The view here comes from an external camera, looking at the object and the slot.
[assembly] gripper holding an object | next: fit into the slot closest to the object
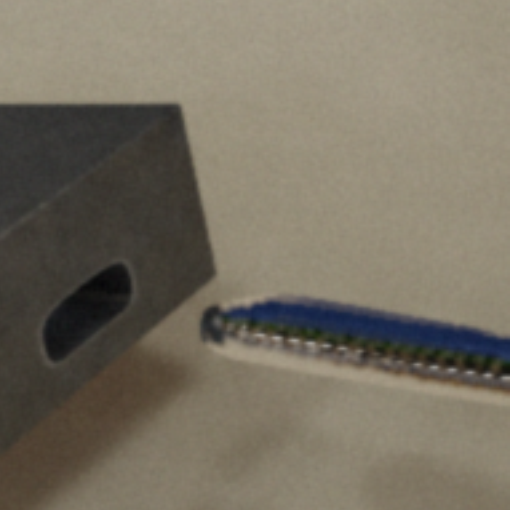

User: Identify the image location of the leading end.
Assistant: (214, 316)

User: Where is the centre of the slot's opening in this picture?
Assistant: (88, 309)

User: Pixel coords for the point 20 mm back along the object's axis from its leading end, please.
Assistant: (357, 342)

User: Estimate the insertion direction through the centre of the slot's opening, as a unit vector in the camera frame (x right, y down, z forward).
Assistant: [-0.75, -0.05, 0.67]

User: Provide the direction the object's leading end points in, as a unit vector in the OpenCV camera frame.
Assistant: [-0.78, -0.16, 0.60]

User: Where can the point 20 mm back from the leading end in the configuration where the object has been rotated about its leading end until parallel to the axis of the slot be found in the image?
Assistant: (354, 325)

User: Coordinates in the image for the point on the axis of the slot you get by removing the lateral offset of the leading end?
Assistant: (198, 317)

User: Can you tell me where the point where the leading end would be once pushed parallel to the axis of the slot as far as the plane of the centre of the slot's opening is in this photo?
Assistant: (105, 309)

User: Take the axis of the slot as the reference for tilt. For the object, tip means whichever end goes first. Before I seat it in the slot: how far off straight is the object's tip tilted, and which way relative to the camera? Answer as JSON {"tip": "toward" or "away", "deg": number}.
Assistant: {"tip": "toward", "deg": 4}

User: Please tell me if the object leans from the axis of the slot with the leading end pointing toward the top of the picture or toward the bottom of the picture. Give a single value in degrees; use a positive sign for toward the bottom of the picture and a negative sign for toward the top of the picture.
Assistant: -6

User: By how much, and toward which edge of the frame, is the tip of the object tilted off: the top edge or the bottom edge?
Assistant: 6° toward the top edge

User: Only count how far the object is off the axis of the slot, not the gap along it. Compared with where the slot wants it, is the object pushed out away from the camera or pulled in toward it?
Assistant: Pushed out
